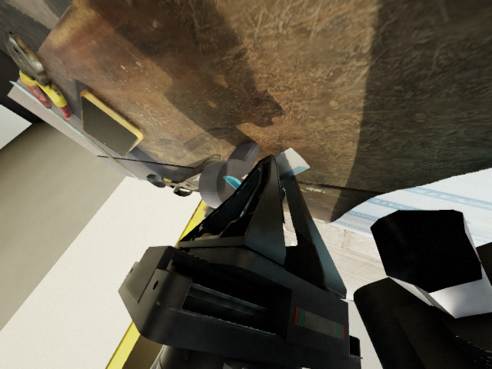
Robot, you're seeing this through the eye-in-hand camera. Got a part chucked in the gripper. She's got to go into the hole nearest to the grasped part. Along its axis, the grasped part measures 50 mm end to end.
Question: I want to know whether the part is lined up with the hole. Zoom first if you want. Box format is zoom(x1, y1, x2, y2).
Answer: zoom(210, 130, 340, 260)
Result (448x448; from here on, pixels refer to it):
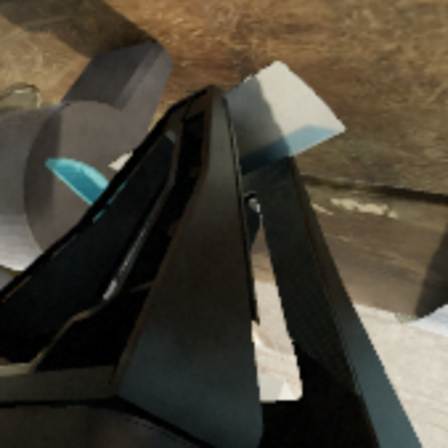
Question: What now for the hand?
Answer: Swing the part's rear end 21.4° toward the bottom of the picture, pivoting on its leading end. Move the part 9 mm toward the viewer. Then push it straight in.
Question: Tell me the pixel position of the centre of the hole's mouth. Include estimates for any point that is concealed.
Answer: x=96, y=189
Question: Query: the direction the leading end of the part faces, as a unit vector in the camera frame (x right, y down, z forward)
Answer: [-0.65, 0.37, 0.66]
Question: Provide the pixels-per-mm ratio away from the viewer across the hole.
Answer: 3.0
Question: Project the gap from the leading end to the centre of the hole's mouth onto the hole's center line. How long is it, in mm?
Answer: 8 mm
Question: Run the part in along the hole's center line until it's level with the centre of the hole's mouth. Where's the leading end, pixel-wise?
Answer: x=121, y=187
